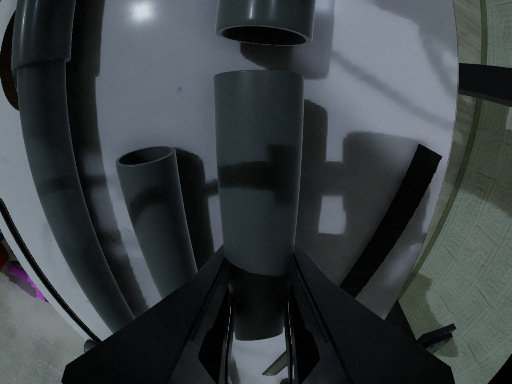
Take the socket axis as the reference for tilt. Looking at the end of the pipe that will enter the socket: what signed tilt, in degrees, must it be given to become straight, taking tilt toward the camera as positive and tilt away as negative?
3.6°
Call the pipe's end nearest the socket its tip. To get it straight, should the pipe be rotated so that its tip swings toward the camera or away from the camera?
Toward the camera
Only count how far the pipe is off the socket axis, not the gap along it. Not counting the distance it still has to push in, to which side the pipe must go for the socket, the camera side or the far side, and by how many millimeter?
To the far side, 10.6 mm.
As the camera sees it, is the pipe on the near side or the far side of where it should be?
the near side
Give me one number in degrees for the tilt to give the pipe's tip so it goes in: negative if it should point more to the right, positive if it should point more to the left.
-5.2°
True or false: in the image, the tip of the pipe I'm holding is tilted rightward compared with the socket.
False
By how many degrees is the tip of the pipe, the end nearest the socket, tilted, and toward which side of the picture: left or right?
5.2° to the left
